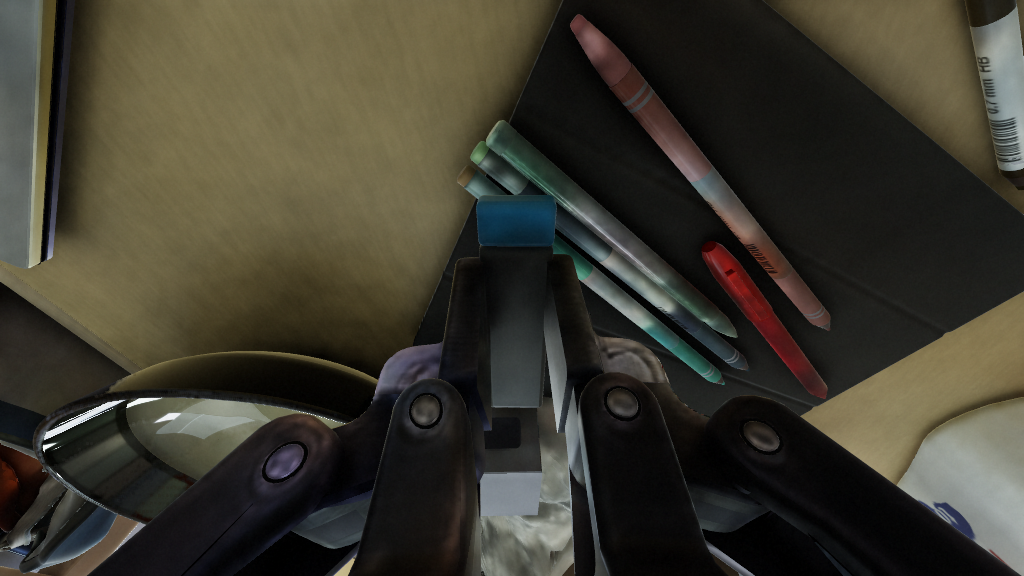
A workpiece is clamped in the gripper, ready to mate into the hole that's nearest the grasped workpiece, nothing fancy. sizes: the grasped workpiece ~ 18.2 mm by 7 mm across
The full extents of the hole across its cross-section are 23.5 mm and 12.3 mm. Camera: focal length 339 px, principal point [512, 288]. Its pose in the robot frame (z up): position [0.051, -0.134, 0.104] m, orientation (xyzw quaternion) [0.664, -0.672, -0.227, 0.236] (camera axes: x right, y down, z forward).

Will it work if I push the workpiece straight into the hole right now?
Not yet. Tilt the workpiece's back end 4 degrees nearer to the camera, pivoting on its leading end. Move the workpiece 9.8 mm to the left. Then push it straight in.

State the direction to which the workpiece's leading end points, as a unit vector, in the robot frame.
[-1.00, 0.00, 0.08]

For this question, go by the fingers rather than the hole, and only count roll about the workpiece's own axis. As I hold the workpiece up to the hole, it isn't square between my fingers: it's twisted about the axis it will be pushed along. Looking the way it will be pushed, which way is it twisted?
Clockwise

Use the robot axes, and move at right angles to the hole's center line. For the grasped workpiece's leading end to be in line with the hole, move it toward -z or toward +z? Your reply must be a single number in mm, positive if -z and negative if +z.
-1.2

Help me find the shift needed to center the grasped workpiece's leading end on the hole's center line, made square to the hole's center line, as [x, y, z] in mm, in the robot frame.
[0.0, 9.7, 1.2]

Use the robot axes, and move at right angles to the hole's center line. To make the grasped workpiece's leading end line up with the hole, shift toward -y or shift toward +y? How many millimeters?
+y, 9.7 mm
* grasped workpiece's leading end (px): [515, 400]
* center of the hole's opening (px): [489, 432]
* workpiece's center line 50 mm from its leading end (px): [516, 278]
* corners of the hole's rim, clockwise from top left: [460, 418], [520, 417], [521, 448], [456, 449]
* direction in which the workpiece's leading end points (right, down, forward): [0.00, 0.83, 0.56]
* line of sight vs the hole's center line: 29 degrees
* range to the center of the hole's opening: 13.9 cm
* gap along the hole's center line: 18.4 mm
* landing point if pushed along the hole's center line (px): [515, 429]
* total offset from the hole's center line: 9.8 mm
